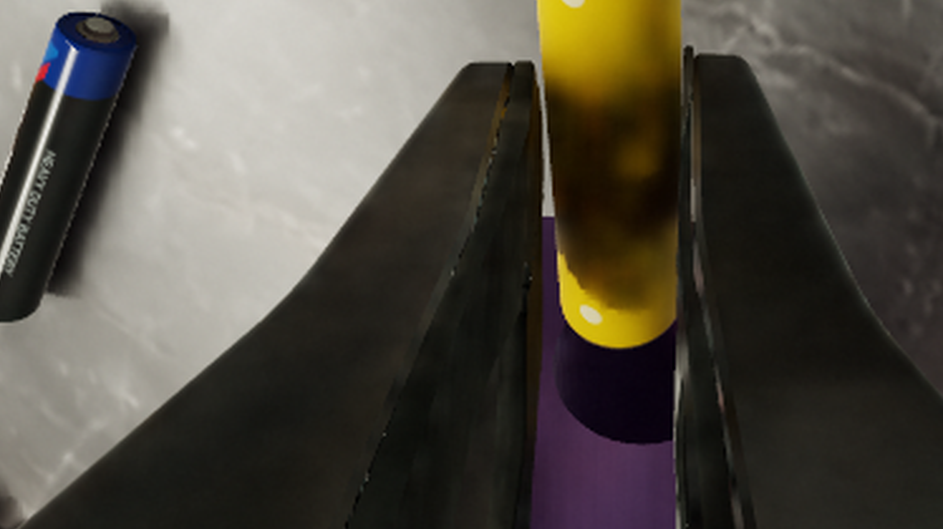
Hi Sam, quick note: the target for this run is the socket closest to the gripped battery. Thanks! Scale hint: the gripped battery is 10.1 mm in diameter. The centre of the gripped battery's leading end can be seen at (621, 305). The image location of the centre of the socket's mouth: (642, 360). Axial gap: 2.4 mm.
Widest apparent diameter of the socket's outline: 181 px
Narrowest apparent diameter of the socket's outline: 159 px
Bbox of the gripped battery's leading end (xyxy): [561, 257, 681, 357]
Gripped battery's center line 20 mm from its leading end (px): (615, 137)
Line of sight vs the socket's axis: 34°
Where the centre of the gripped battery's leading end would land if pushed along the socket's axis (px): (622, 323)
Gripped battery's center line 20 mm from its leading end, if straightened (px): (615, 142)
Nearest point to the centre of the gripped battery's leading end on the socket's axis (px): (642, 342)
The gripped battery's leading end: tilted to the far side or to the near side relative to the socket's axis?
Near side
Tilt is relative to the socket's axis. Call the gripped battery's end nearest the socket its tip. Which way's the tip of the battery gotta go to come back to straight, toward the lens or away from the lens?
Away
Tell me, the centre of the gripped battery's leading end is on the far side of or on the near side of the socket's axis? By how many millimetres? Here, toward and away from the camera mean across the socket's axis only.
3.6 mm to the far side
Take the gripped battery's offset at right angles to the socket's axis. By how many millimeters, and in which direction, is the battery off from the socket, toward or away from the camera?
3.6 mm away from the camera
